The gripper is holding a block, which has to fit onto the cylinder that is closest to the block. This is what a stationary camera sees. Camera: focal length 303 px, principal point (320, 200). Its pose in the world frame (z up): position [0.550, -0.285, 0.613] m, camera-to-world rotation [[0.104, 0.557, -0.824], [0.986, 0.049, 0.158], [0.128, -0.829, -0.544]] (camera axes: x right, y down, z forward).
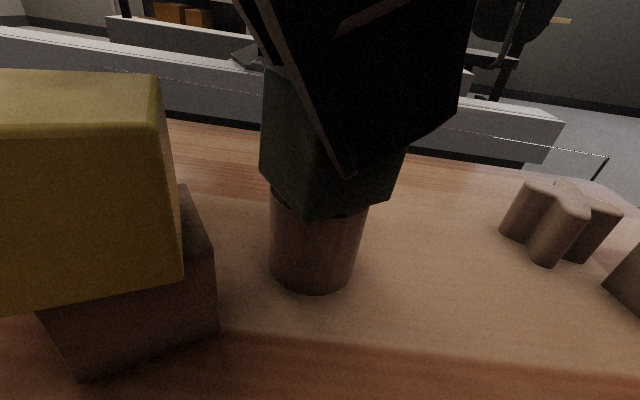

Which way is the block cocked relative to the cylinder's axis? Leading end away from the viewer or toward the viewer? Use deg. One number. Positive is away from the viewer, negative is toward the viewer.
+0.5
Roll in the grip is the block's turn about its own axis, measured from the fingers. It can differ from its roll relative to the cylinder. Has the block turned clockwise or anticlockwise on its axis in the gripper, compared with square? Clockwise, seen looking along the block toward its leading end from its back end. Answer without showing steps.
Anticlockwise
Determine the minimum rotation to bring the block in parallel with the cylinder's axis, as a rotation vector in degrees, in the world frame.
[1, -1, 0]
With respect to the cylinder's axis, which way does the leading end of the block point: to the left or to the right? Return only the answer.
Left
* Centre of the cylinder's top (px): (321, 188)
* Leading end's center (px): (323, 184)
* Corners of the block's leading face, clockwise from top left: (256, 169), (336, 157), (392, 200), (303, 225)
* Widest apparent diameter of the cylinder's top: 103 px
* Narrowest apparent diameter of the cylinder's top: 52 px
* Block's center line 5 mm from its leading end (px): (326, 169)
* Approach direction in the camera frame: [-0.13, 0.83, 0.54]
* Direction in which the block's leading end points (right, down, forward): [-0.15, 0.82, 0.55]
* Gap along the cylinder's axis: 1.2 mm
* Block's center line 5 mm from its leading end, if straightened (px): (325, 168)
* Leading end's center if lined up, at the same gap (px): (321, 184)
